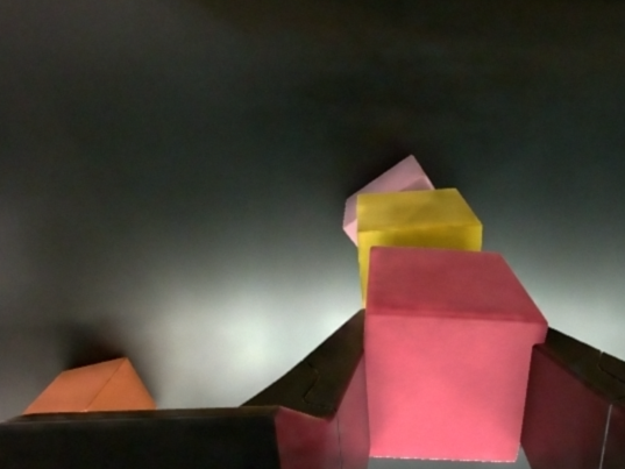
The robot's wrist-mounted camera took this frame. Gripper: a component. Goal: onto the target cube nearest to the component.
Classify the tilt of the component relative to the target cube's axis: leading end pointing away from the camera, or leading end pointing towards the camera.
Away
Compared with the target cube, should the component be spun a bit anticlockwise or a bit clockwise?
anticlockwise
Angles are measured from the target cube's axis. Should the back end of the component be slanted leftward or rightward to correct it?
It should be slanted rightward.
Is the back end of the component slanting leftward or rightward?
It slants leftward.
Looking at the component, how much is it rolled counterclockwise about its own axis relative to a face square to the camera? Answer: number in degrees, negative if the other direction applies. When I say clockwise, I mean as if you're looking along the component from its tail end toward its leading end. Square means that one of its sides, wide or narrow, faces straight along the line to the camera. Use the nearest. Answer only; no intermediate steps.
-17
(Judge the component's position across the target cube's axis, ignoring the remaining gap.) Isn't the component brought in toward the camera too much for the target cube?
No
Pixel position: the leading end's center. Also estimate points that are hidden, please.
(428, 307)
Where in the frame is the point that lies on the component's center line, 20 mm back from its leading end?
(437, 350)
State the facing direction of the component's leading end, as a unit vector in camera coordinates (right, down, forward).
[0.00, -0.36, 0.93]
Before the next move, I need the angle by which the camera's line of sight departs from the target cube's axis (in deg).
30
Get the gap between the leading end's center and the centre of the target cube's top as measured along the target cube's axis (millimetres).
6
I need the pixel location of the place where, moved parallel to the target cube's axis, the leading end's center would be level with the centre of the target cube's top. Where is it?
(424, 295)
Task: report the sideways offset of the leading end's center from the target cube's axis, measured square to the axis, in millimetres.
4
